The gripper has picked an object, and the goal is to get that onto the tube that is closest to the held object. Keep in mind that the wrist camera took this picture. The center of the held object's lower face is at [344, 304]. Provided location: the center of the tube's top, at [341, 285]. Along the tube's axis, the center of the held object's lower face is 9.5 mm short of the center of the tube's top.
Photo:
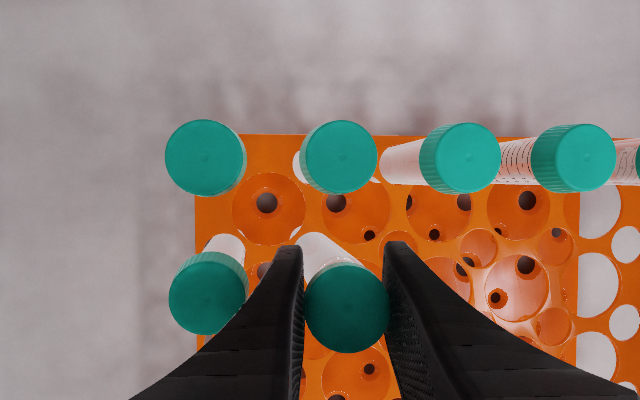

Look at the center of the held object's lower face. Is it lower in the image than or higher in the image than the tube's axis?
lower
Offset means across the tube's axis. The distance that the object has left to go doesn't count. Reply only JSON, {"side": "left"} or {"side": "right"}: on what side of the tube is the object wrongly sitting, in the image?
{"side": "left"}
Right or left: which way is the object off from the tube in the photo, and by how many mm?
Left, 0.8 mm
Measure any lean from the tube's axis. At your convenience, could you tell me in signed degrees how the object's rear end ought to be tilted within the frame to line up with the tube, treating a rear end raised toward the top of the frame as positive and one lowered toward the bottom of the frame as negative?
-11°
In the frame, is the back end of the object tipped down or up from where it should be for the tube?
up
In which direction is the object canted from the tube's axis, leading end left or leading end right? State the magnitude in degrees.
8° right
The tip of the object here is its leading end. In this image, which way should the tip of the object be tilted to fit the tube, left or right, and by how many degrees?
Left, 8 degrees
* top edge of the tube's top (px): [341, 255]
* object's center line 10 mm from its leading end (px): [347, 308]
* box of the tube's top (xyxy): [311, 256, 370, 315]
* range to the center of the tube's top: 12.4 cm
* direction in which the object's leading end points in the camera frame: [0.00, 0.14, 0.99]
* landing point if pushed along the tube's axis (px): [338, 294]
